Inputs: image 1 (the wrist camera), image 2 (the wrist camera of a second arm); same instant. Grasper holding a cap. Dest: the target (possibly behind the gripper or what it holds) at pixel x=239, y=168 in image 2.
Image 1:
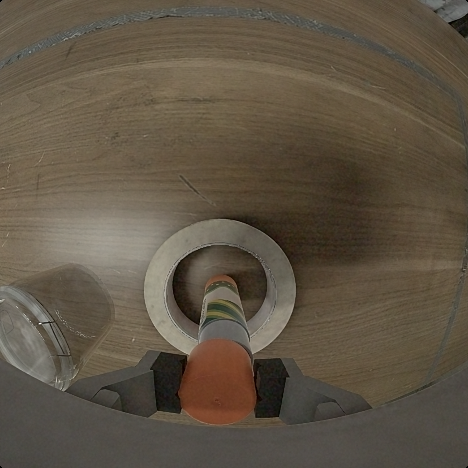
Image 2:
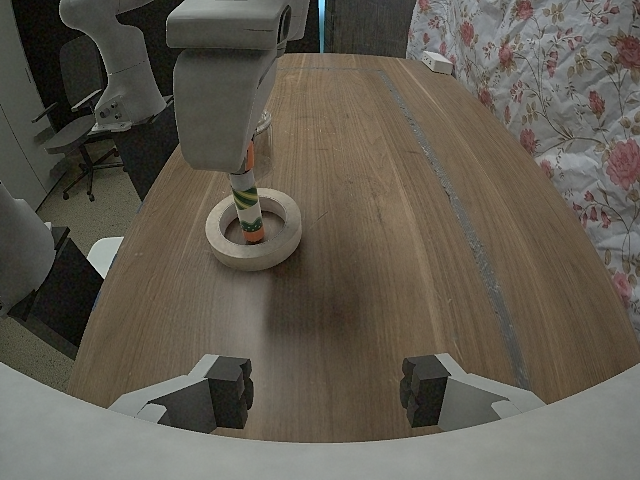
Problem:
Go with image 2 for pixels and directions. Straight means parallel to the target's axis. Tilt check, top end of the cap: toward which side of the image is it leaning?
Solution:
Right

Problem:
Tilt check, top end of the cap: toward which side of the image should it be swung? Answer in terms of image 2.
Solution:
Left

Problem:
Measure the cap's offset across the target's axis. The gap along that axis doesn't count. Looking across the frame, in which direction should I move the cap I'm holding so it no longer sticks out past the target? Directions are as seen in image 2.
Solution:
To the left.

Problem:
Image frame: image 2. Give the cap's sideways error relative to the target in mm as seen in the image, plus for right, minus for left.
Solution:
+1 mm

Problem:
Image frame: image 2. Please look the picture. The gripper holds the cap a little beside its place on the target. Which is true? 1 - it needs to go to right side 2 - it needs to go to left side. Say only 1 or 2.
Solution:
2

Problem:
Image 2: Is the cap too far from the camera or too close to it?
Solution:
Too far from the camera, by 2 mm.

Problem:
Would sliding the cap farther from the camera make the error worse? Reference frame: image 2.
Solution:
Yes

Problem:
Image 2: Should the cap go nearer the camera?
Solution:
Yes
